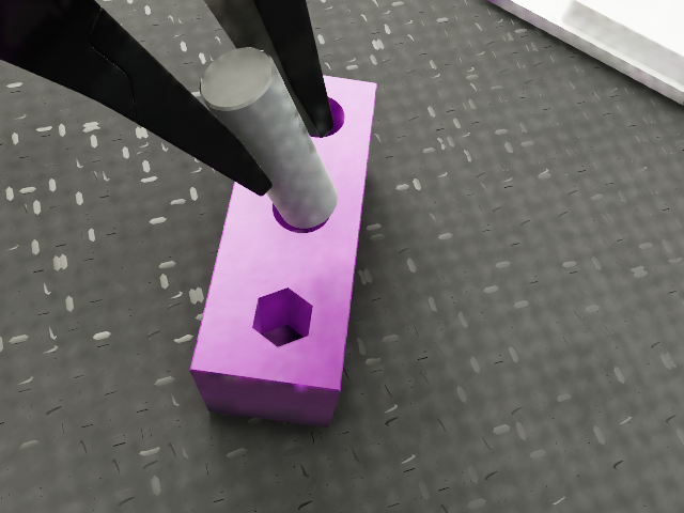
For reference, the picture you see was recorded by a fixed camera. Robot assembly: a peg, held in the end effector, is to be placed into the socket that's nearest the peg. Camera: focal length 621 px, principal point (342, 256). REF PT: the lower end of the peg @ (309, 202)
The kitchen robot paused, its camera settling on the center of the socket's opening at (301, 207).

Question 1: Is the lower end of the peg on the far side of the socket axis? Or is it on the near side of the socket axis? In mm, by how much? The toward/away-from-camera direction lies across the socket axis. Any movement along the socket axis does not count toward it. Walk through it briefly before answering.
Leading end at (309, 202), socket at (301, 207)
Gap along the axis ≈ 17.6 mm
Pushed straight in, it lands at (306, 234)
Its miss has a component of 26.7 px to the near side
Scale that way ≈ 2.94 px/mm
Offset = 26.7 / 2.94 = 9.1 mm
Answer: Near side, 9.1 mm
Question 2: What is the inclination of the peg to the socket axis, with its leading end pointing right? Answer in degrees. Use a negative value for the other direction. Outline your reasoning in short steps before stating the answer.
Leading end at (309, 202)
30 mm back along its center line: (269, 134)
If it were straight, that would be at (313, 132)
The difference has a component of 44.3 px left
At about 4.48 px/mm, that's 44.3 / 4.48 = 9.9 mm
Its tail end leans asin(9.9 / 30) = 19° that way, so its leading end points right
Answer: 19
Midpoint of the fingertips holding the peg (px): (293, 153)
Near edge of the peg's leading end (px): (307, 229)
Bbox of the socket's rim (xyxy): [272, 182, 331, 233]
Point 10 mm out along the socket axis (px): (302, 189)
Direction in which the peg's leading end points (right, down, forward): [0.25, 0.43, 0.87]
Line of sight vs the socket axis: 31 degrees
